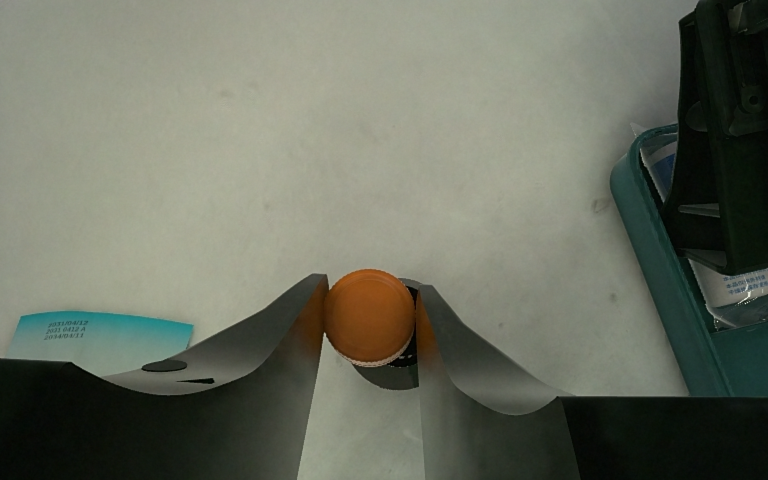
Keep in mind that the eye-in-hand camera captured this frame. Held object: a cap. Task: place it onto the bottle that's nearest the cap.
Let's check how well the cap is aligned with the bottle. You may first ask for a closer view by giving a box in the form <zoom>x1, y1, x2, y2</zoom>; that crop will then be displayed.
<zoom>280, 250, 480, 450</zoom>
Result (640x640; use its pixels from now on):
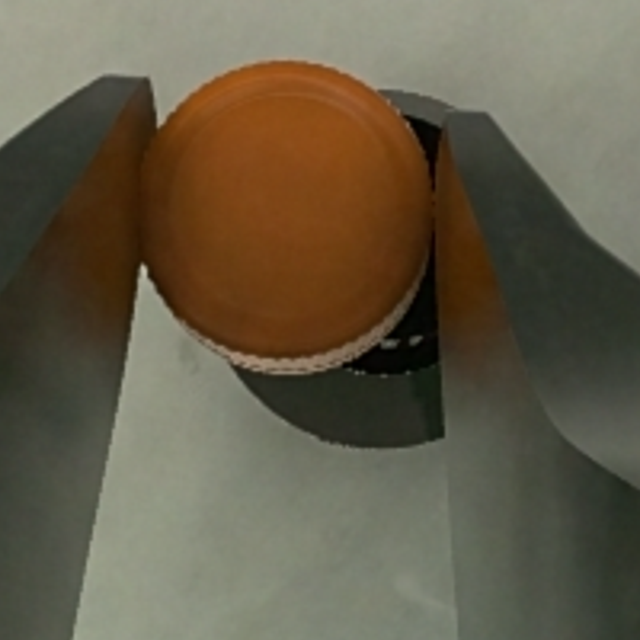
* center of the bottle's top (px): [388, 224]
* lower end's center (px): [289, 228]
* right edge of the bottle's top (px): [502, 224]
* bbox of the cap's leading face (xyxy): [148, 90, 430, 373]
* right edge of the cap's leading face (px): [430, 228]
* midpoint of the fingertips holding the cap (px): [289, 71]
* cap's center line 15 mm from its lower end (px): [284, 206]
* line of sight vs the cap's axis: 8°
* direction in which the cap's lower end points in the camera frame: [0.01, 0.30, 0.95]
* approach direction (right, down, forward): [0.00, 0.30, 0.95]
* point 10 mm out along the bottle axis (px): [391, 210]
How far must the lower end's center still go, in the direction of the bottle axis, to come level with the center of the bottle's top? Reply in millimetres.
Unclear when looking along the axis: about 0 to 10 mm. A look from the side would help.
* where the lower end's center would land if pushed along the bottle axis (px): [289, 231]
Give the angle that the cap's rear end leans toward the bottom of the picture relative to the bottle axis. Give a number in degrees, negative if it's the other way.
0
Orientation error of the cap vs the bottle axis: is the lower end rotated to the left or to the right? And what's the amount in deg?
0°
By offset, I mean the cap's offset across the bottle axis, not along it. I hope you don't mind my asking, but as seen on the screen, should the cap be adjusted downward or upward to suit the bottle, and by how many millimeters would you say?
Upward, 0.8 mm
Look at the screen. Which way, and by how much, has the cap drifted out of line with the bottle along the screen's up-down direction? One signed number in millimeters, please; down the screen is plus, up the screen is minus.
+0.8 mm
